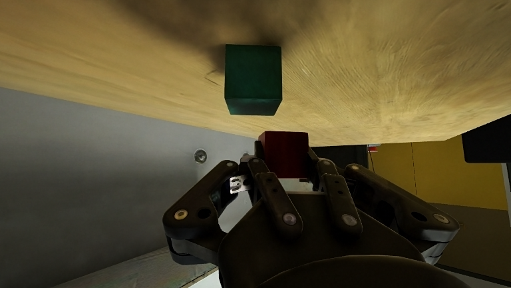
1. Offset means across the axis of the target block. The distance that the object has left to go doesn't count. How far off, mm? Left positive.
-27 mm
